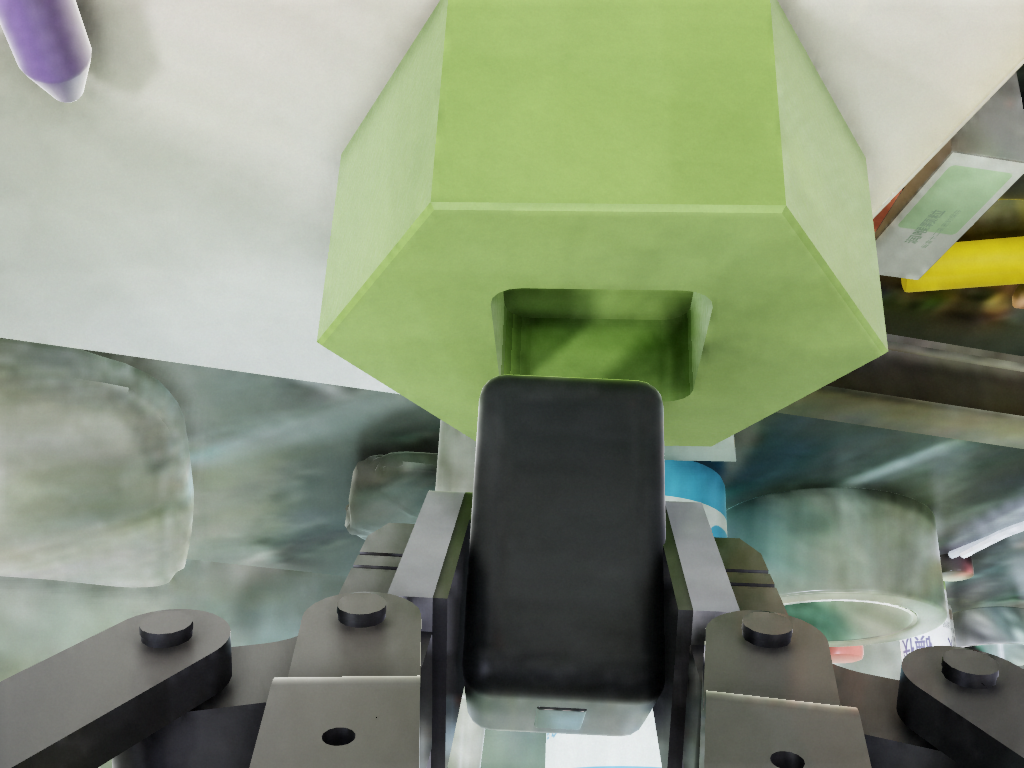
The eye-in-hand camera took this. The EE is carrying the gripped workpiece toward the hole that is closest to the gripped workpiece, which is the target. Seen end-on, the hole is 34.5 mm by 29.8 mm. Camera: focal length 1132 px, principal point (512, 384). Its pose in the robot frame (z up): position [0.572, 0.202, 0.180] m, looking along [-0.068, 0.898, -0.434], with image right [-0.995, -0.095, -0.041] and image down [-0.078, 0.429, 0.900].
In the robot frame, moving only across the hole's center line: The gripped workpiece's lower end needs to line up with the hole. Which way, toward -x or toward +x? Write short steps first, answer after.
Move to the right ≈ 4.3 mm, along [-0.99, -0.14, 0.00]
Move further from the camera ≈ 0.1 mm, along [-0.14, 0.99, 0.00]
x: 4.3 × -0.99 + 0.1 × -0.14 = -4.3 mm
So: -x
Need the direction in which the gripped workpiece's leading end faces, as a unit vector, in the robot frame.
[-0.01, 0.02, -1.00]
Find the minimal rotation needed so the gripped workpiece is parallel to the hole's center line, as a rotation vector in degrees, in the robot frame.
[-1, 0, 0]
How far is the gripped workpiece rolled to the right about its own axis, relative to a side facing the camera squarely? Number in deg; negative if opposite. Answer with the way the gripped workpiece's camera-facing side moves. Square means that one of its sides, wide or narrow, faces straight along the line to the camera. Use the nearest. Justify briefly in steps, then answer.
Across its leading end, its midline runs from (486, 411) to (648, 419)
Square to the camera, that would run from (486, 413) to (648, 417)
So it's rolled about 2° to the right
So: +2
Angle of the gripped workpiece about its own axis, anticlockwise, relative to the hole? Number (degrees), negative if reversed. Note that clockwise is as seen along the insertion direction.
-3
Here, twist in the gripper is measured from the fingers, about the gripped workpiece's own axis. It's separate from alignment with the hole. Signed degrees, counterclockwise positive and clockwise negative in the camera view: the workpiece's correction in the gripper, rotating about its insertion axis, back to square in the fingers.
2°
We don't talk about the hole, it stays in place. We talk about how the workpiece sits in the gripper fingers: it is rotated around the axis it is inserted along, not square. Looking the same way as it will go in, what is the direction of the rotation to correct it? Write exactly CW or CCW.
CCW
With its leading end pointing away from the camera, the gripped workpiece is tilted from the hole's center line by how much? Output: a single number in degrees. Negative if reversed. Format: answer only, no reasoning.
+1
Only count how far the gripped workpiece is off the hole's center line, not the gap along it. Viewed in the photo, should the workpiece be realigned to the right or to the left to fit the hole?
Right
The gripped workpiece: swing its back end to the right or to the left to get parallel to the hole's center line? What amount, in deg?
0°
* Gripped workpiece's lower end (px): (567, 415)
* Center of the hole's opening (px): (598, 350)
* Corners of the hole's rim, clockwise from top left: (488, 287), (716, 290), (690, 402), (501, 398)
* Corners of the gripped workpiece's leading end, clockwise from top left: (485, 366), (660, 374), (637, 457), (487, 450)
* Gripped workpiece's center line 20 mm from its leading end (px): (563, 551)
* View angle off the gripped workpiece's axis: 64°
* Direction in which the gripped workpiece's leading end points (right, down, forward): [0.05, -0.89, 0.46]
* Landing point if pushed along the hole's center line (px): (568, 349)
